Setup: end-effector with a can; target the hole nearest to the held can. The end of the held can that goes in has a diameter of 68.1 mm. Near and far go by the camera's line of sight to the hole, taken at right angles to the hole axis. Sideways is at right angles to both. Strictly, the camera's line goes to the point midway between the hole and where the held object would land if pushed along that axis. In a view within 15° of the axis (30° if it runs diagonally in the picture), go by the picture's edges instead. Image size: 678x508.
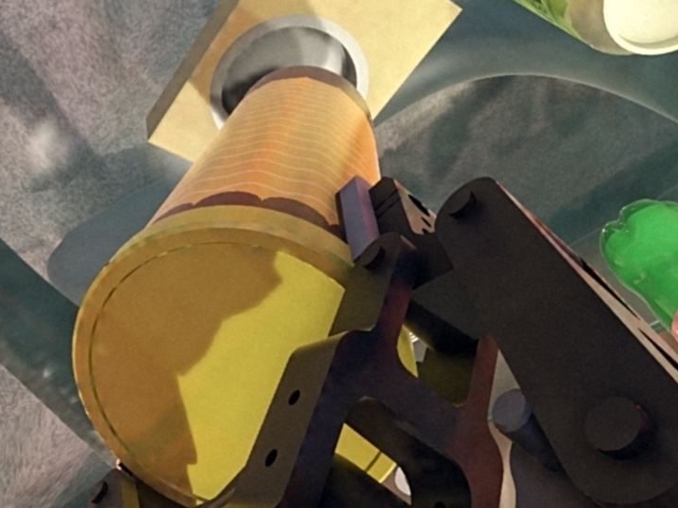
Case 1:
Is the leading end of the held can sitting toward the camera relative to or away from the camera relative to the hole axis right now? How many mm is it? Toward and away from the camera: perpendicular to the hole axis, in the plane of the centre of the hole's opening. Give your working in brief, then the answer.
Leading end at (302, 133), hole at (289, 92)
Gap along the axis ≈ 20.7 mm
Pushed straight in, it lands at (292, 113)
Its miss has a component of 20.4 px away from the camera
Scale that way ≈ 1.67 px/mm
Offset = 20.4 / 1.67 = 12.2 mm
Answer: away, 12.2 mm
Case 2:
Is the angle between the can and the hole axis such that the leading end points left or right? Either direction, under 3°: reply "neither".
right
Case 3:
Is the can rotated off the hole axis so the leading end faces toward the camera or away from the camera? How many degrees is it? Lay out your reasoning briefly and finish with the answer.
Leading end at (302, 133)
50 mm back along its center line: (294, 163)
If it were straight, that would be at (331, 190)
The difference has a component of 34.8 px toward the camera
At about 1.89 px/mm, that's 34.8 / 1.89 = 18.4 mm
Its tail end leans asin(18.4 / 50) = 22° that way, so its leading end points away from the camera
Answer: away, 22°
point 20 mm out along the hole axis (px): (299, 110)
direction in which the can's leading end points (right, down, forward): [0.20, -0.28, 0.94]
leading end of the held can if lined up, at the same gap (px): (299, 110)
